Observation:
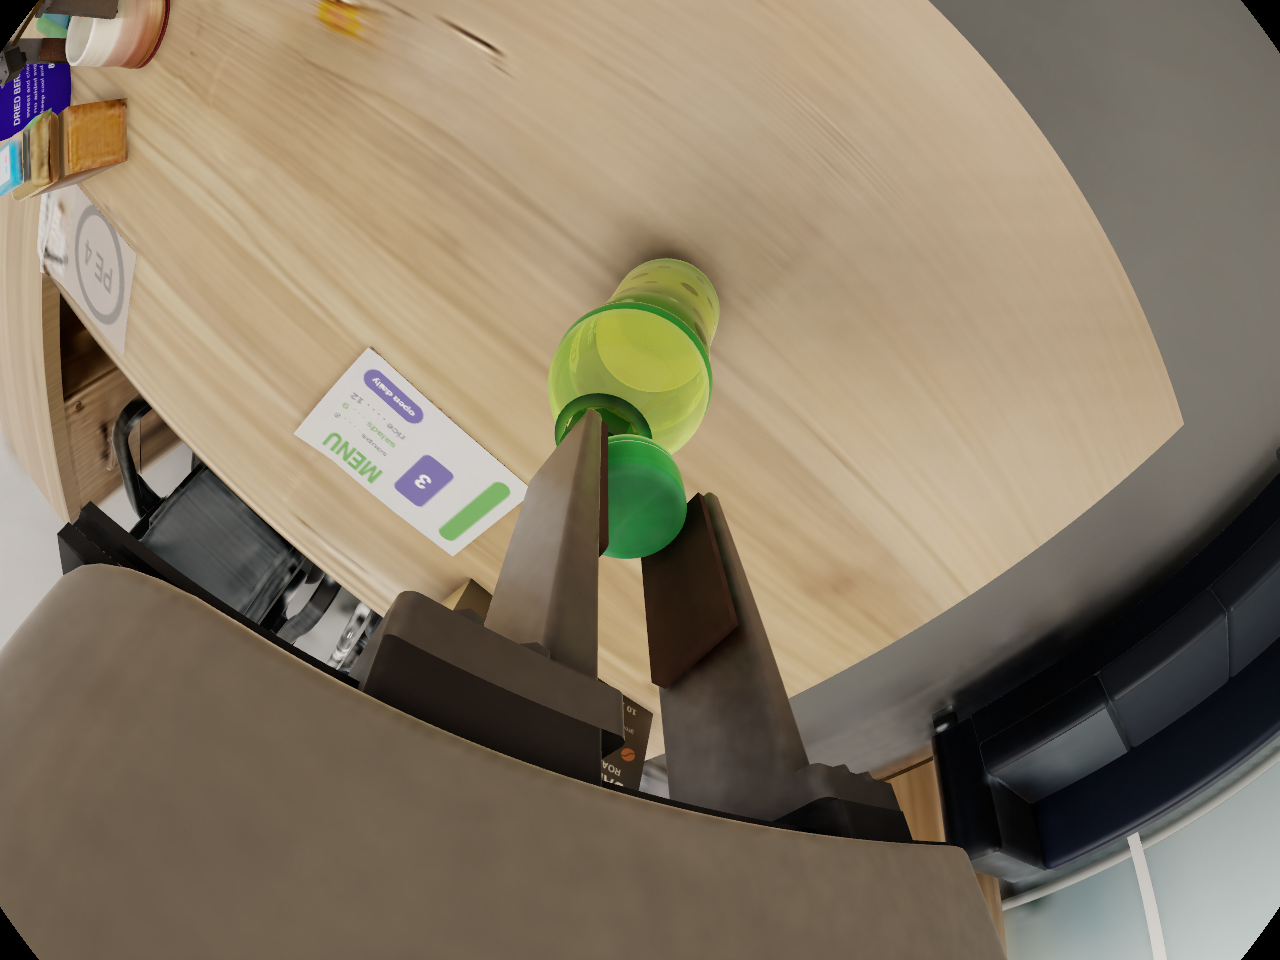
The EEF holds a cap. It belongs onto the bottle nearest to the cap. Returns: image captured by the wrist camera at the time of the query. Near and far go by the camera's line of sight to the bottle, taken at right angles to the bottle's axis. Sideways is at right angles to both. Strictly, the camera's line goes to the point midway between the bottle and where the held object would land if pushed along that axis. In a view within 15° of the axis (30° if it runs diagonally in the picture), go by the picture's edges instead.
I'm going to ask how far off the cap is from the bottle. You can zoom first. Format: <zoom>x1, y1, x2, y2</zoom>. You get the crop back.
<zoom>520, 260, 800, 540</zoom>
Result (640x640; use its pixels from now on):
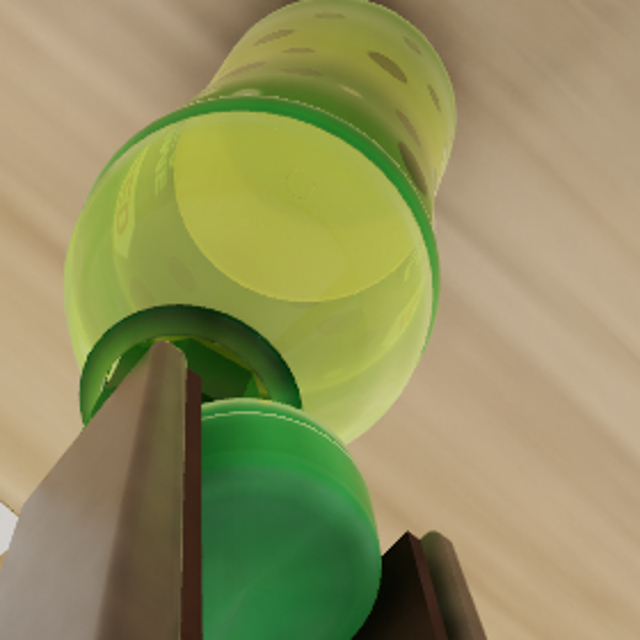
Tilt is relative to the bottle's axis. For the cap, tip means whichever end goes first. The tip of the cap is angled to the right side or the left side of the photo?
It is angled to the left side.
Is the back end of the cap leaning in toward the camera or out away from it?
toward
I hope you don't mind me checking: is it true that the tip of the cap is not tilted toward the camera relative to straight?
Yes
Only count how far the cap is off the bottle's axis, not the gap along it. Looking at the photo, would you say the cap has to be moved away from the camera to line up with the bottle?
Yes
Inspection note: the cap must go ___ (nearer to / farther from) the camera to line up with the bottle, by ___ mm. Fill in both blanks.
Farther from, 7.9 mm
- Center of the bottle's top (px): [165, 459]
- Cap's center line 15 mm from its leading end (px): [247, 584]
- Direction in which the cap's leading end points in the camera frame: [-0.06, -0.53, 0.85]
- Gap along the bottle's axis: 15.8 mm
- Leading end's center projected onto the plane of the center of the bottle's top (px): [264, 443]
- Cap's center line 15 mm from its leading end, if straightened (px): [215, 584]
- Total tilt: 13°
